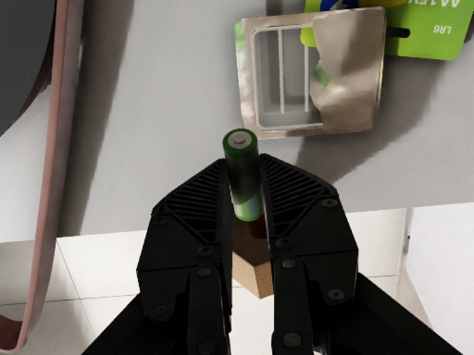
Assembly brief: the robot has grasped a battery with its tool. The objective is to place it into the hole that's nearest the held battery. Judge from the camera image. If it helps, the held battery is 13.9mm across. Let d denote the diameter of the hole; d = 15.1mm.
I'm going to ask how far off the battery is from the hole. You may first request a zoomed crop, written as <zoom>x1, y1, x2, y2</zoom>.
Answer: <zoom>170, 140, 330, 300</zoom>
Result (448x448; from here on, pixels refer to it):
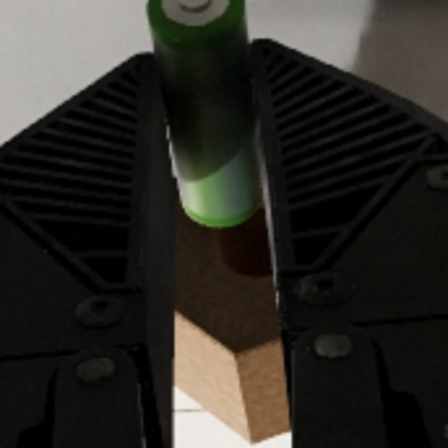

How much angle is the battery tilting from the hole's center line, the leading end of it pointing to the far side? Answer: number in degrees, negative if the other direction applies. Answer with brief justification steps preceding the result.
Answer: If it were straight, the battery would be seen about 36° from end-on
It's seen about 35° from end-on
Its back end leans 36 - 35 = 1° to the near side, so its leading end points to the far side
So: 1
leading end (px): (222, 196)
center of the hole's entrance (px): (258, 241)
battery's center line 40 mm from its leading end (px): (200, 43)
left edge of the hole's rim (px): (216, 247)
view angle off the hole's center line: 34°
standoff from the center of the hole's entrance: 16.0 mm
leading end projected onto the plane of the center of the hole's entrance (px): (231, 247)
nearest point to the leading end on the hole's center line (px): (250, 190)
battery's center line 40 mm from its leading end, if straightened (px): (193, 38)
